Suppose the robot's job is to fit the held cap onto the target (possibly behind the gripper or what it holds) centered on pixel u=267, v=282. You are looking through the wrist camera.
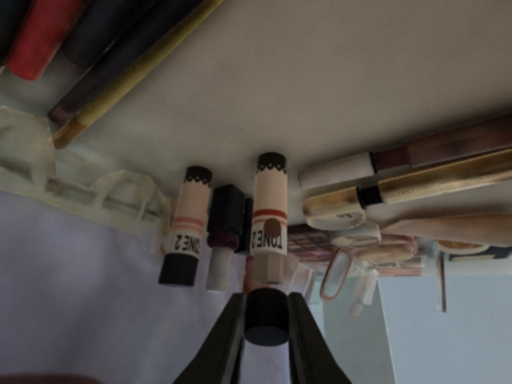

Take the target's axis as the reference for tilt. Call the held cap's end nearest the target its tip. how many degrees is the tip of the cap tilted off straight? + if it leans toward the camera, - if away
-27°

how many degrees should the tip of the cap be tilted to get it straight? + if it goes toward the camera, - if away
+27°

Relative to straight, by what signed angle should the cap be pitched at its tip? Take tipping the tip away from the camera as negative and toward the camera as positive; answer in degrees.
+27°
